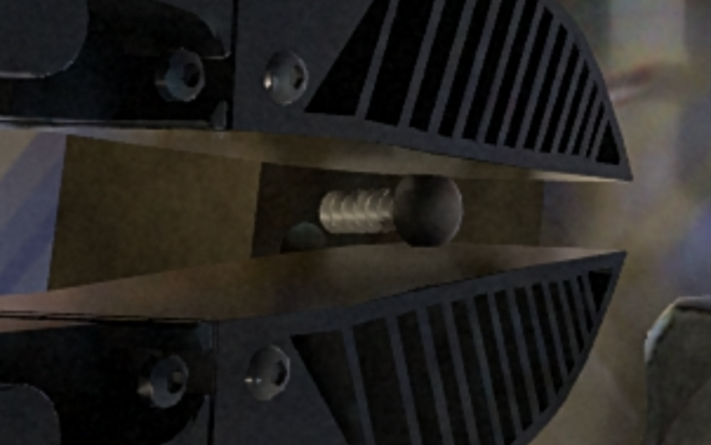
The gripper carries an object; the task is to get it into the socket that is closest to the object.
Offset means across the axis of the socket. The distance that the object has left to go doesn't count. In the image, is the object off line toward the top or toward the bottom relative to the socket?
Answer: Toward the top

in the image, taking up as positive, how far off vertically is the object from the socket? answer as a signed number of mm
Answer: +4.2 mm
